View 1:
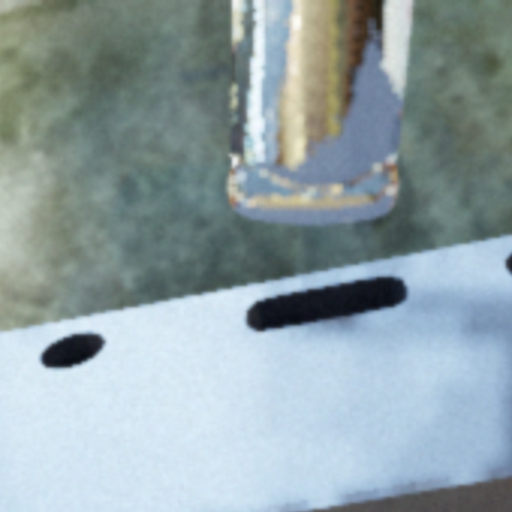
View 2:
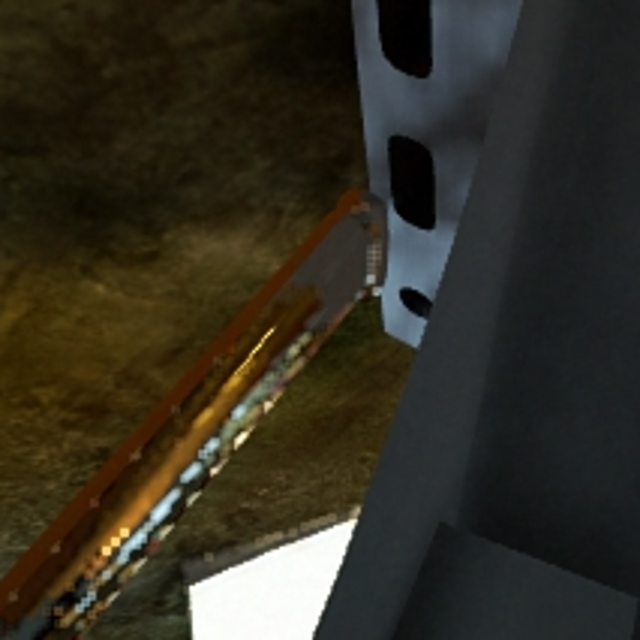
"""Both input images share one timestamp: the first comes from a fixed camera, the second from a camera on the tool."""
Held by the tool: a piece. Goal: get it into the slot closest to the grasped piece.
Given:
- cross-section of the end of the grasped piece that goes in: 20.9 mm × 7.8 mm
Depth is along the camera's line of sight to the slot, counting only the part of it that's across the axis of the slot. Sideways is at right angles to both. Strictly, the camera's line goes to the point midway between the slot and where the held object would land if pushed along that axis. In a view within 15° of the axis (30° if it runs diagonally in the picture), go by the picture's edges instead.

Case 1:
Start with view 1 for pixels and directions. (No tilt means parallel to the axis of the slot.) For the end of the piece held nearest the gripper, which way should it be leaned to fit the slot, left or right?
left

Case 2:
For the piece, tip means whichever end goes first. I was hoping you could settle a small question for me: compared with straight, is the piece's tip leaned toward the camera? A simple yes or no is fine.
No
